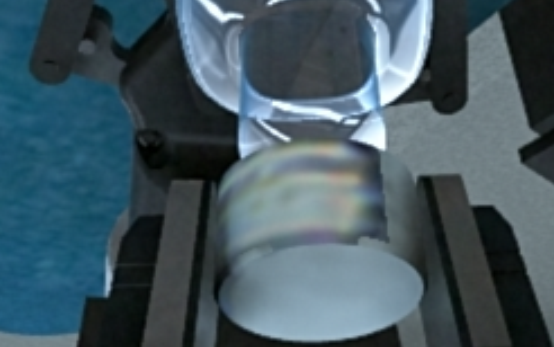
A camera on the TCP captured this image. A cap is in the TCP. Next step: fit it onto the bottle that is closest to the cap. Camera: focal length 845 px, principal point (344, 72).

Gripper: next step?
Move the cap 2.9 mm toward the viewer. Then guide it straight on.
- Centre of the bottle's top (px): (312, 148)
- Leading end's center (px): (317, 197)
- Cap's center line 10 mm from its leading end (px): (320, 250)
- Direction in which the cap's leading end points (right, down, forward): [-0.07, -0.75, 0.65]
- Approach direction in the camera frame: [-0.07, -0.74, 0.67]
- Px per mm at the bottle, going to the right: 5.8
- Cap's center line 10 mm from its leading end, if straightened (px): (320, 250)
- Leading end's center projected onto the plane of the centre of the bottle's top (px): (315, 158)
